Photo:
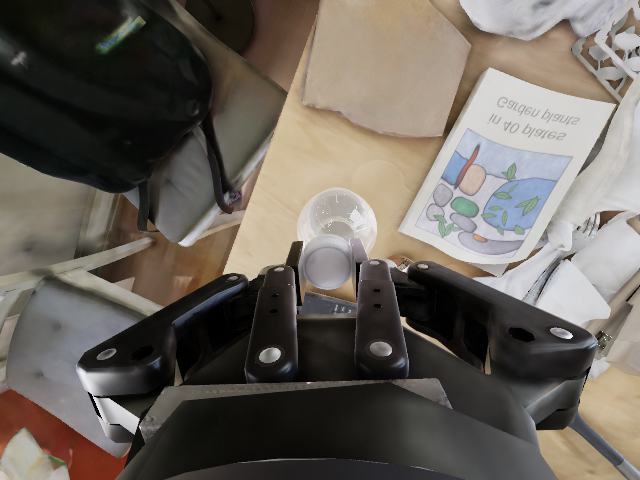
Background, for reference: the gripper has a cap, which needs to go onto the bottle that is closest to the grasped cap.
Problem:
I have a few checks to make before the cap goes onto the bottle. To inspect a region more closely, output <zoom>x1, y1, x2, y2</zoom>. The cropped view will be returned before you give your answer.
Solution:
<zoom>280, 170, 400, 290</zoom>
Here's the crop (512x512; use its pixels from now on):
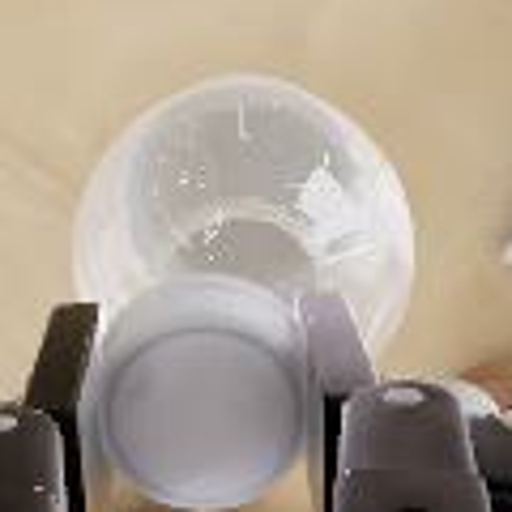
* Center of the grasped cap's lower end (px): (204, 375)
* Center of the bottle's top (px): (241, 286)
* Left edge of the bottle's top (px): (150, 285)
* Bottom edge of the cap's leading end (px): (203, 471)
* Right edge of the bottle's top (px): (332, 287)
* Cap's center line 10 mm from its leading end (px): (205, 409)
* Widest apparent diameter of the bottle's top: 180 px
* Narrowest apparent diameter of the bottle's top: 176 px
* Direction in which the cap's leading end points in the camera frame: [0.02, -0.36, 0.93]
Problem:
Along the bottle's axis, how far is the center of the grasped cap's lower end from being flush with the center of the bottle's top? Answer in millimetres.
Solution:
Unclear when looking along the axis: probably 16 to 36 mm. A side view would settle it.
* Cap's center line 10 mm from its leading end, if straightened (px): (201, 395)
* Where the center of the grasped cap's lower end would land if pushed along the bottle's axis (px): (211, 327)
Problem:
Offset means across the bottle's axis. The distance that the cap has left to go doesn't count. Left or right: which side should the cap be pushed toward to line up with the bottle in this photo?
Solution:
right
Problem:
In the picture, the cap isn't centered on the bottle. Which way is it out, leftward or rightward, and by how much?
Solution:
Leftward, 4.5 mm
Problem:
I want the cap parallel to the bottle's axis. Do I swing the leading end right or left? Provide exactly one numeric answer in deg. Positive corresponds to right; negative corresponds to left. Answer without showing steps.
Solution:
2.5
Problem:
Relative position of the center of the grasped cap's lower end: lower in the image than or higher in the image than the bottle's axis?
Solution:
Lower
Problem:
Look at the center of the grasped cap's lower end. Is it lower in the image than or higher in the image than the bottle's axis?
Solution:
Lower
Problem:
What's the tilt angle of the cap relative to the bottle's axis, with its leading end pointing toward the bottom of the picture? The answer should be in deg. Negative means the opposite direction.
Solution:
-10.3
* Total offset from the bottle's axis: 7.8 mm
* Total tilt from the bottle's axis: 10.6 deg
